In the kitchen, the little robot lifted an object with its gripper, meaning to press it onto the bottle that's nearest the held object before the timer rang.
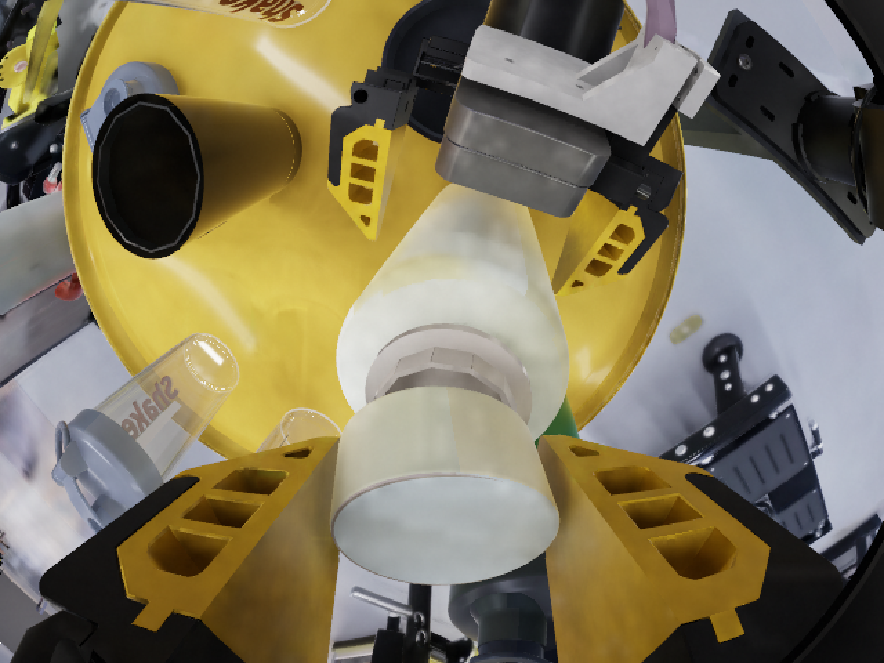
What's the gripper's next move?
Tilt the object's rear end 9° left and 3° closer to the camera, pivoting on its leading end. Then slide it straight on.
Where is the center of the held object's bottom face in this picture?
(435, 454)
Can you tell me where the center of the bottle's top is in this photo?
(441, 424)
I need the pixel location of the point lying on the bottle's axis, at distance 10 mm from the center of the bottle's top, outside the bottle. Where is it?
(436, 452)
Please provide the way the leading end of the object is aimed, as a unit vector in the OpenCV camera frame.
[-0.03, -0.53, 0.85]
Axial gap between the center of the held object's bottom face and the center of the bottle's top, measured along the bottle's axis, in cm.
1.10 cm
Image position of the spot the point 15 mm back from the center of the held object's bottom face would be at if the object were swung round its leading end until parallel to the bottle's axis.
(425, 504)
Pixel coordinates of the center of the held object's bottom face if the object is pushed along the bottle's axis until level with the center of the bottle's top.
(441, 424)
